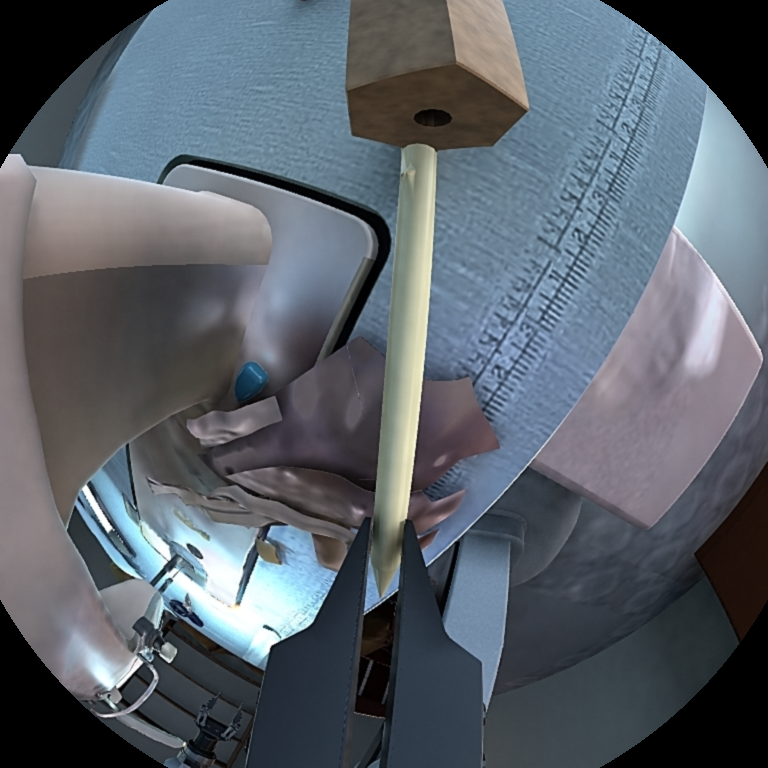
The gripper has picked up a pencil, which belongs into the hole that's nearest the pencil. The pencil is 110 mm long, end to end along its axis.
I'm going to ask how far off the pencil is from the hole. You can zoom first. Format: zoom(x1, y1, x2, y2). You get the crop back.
zoom(250, 30, 520, 300)
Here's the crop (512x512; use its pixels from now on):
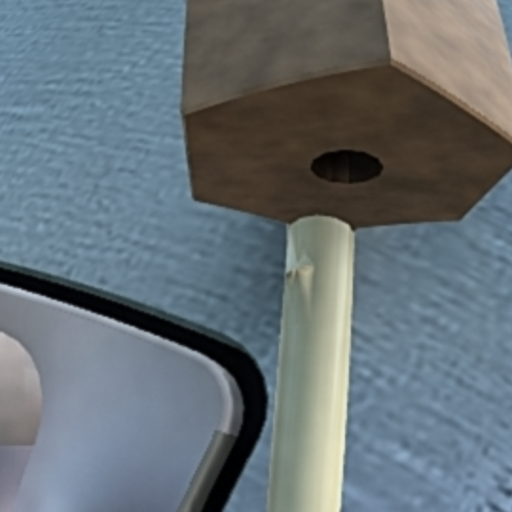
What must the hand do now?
Swing the pencil's tail end 3° to the right and 10° away from the viewer, pivoting on its leading end. Move the pencil 3.4 mm to the right and 2.3 mm away from the viewer. Then push it straight in.
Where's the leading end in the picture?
[321, 233]
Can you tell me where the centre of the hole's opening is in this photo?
[346, 167]
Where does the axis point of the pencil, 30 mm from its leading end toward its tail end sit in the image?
[305, 473]
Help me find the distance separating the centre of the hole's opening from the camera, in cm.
8.0 cm
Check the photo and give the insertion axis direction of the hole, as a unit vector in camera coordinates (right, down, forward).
[-0.01, -0.95, -0.32]
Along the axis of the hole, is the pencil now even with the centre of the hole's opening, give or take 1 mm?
no
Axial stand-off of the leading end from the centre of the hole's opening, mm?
11.1 mm
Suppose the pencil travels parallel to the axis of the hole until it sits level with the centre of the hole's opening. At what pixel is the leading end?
[318, 158]
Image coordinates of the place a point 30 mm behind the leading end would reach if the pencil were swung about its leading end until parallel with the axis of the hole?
[323, 479]
